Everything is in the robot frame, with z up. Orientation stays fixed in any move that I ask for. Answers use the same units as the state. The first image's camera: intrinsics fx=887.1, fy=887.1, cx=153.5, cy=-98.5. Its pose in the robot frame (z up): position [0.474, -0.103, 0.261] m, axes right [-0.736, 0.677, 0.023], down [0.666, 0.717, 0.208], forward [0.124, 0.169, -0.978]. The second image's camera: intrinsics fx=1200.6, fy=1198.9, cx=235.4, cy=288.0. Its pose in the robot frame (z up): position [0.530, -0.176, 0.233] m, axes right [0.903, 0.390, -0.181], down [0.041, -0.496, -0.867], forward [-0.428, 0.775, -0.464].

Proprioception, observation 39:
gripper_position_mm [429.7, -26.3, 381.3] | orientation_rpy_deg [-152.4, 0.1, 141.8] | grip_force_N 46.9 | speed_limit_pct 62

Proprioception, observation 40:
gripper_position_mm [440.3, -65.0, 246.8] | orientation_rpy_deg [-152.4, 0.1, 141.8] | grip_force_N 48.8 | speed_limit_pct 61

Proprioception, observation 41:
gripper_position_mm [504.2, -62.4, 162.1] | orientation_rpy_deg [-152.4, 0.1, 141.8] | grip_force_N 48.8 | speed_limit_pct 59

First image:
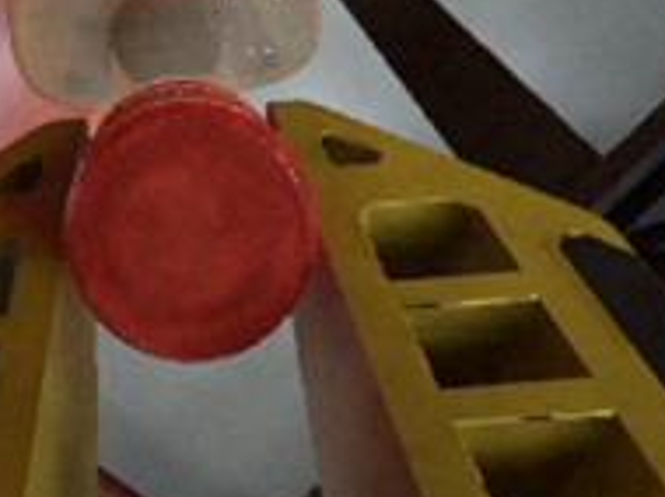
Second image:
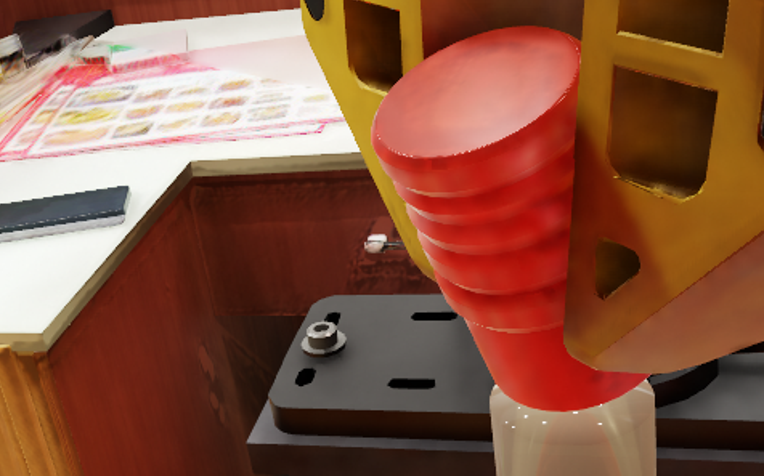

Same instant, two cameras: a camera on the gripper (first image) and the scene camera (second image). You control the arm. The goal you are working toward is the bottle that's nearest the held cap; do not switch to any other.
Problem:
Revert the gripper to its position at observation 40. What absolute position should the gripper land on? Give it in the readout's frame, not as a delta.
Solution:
[440.3, -65.0, 246.8]

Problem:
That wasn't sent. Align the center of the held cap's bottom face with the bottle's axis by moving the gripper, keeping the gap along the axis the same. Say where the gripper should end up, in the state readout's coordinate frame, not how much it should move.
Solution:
[503.2, -64.0, 162.1]
